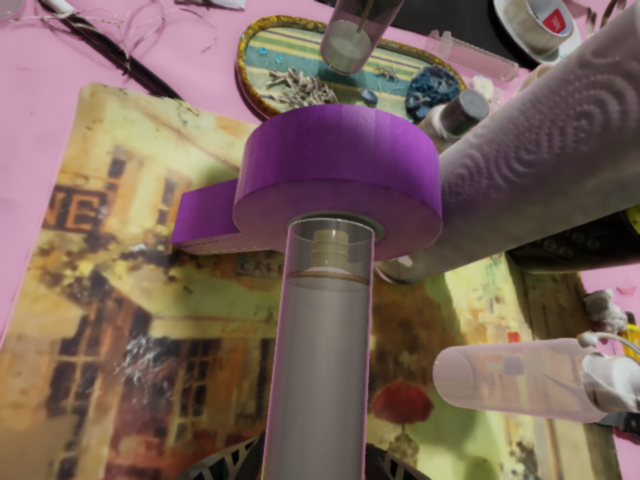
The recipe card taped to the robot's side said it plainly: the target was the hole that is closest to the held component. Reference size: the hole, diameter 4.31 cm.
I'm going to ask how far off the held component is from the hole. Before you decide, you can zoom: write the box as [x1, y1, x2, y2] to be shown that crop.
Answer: [190, 100, 570, 480]
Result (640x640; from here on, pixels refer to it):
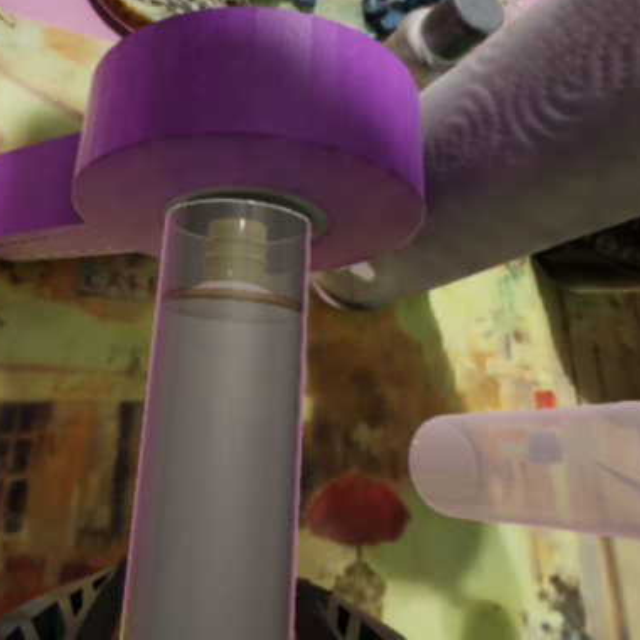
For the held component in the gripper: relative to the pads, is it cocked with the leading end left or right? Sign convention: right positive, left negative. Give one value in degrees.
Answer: 0
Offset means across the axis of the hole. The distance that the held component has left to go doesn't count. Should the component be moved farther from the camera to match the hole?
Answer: Yes
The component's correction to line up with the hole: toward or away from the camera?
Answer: Away
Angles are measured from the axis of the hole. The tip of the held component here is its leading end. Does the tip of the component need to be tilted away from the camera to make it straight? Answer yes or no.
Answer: yes
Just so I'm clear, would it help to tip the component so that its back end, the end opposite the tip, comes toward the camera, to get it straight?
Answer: Yes
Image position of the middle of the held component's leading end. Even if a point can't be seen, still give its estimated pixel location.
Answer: (237,223)
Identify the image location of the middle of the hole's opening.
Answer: (244,222)
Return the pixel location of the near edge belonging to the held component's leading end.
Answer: (239,199)
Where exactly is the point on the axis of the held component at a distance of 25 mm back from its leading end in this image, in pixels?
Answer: (231,308)
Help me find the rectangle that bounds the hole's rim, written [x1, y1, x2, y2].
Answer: [173, 191, 317, 247]
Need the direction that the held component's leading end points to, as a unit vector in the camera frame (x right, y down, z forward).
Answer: [0.08, -0.96, 0.27]
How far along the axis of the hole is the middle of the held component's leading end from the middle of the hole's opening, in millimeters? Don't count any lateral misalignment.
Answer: 2.7 mm
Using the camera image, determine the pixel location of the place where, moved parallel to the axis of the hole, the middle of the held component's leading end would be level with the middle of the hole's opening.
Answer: (238,215)
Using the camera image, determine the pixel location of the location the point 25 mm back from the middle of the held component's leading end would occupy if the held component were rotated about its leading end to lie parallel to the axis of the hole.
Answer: (232,306)
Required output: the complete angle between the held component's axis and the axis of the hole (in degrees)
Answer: 5
